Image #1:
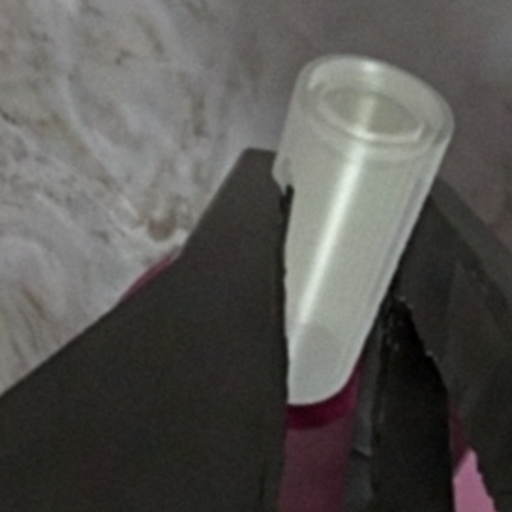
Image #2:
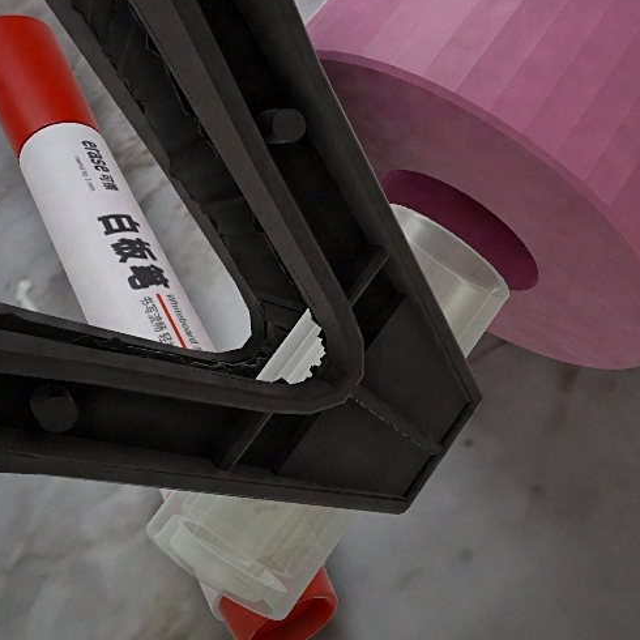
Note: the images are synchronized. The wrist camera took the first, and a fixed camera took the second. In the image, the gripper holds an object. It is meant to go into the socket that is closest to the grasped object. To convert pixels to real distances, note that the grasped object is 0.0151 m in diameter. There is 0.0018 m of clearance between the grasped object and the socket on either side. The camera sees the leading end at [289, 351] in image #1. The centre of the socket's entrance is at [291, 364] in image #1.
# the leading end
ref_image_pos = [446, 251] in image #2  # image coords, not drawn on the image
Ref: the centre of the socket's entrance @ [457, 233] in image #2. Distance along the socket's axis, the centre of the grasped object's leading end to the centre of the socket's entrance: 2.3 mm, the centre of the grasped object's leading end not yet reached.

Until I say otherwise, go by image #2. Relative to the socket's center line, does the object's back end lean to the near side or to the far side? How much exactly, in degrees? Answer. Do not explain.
far side, 7°

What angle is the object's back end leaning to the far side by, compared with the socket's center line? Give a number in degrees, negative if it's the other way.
+7

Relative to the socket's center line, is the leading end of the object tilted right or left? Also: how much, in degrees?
right, 1°

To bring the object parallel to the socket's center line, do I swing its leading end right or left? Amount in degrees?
left, 1°
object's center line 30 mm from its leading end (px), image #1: [357, 153]
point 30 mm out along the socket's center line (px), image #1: [318, 173]
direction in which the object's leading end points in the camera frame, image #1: [-0.15, 0.69, 0.71]
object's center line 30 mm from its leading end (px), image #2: [257, 512]
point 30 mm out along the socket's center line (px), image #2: [277, 493]
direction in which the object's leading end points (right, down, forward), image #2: [0.55, -0.80, 0.25]
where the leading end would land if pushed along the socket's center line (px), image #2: [459, 233]
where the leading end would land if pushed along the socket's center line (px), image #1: [288, 363]

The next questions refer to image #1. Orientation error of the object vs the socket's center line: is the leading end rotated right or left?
left
